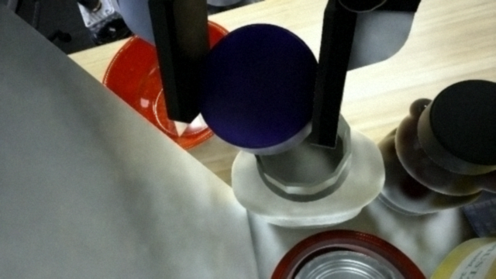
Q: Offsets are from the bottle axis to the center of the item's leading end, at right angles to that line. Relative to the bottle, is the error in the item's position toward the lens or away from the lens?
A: Away from the lens

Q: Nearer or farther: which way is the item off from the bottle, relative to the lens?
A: Farther

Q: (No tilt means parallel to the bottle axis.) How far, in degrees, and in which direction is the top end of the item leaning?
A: 5° to the left

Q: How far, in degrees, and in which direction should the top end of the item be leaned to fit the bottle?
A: 5° to the right

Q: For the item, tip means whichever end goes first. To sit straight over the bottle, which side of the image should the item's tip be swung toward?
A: Left

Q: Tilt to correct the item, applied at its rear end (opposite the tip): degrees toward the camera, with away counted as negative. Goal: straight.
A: -11°

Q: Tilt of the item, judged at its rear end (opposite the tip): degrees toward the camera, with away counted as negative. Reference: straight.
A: 11°

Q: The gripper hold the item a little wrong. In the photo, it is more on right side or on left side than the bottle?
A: Left side

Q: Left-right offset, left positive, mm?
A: 9.2 mm

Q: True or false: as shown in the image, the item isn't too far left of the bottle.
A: False
